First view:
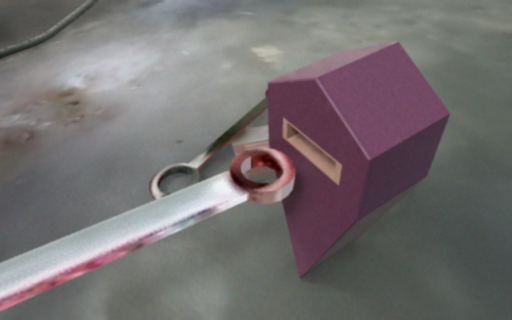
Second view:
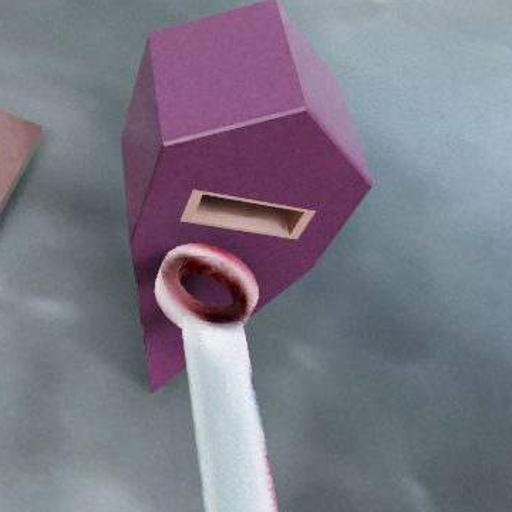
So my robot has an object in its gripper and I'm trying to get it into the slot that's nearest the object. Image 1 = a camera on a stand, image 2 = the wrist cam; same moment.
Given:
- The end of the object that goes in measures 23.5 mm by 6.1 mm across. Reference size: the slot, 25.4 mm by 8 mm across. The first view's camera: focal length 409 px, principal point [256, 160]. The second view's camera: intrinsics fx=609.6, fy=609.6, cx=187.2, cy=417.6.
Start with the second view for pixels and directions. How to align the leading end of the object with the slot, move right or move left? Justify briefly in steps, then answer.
Leading end at [200, 253], slot at [248, 216]
Gap along the axis ≈ 2.6 mm
Pushed straight in, it lands at [199, 244]
Its miss has a component of 53.3 px left
Scale that way ≈ 4.24 px/mm
Offset = 53.3 / 4.24 = 12.6 mm
So: right

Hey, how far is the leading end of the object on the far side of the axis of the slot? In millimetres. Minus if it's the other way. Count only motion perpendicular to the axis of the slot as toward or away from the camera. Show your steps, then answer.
The second view: leading end at [200, 253], slot at [248, 216]
The first view: leading end at [288, 163], slot at [309, 149]
Let g be the gap along the axis, d the offset away from the second view's camera, and s the offset to the right in the second view
s ≈ -12.6 mm
In the second view it looks 5.6 mm out along the axis: 0.73 g + 0.68 d + 0.04 s = 5.6
In the first view it looks 0.7 mm across the axis (down is positive): 0.92 d + 0.39 s = 0.7
Solving: g = 2.7 mm, d = 6.1 mm
So: 6.1

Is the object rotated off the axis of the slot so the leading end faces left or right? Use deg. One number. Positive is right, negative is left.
-1

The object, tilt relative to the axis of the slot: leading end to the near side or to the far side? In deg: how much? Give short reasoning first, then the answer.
Leading end at [200, 253]
50 mm back along its center line: [230, 432]
If it were straight, that would be at [229, 441]
The difference has a component of 8.0 px to the near side
At about 1.99 px/mm, that's 8.0 / 1.99 = 4.0 mm
Its tail end leans asin(4.0 / 50) = 5° that way, so its leading end points to the far side
So: far side, 5 degrees
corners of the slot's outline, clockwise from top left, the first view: [287, 122], [336, 162], [333, 179], [286, 139]
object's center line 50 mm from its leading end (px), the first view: [163, 217]
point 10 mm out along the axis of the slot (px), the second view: [255, 249]
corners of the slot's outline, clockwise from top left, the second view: [203, 194], [304, 212], [289, 235], [191, 220]
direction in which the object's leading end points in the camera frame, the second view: [-0.11, -0.85, 0.51]
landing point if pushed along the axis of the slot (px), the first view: [293, 160]

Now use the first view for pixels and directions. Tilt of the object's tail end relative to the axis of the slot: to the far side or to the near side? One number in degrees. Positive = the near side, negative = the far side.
3

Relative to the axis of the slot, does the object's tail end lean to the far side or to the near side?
near side

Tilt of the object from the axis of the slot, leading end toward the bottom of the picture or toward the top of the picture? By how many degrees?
down, 4 degrees

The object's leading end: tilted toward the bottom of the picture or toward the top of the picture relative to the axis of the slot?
down
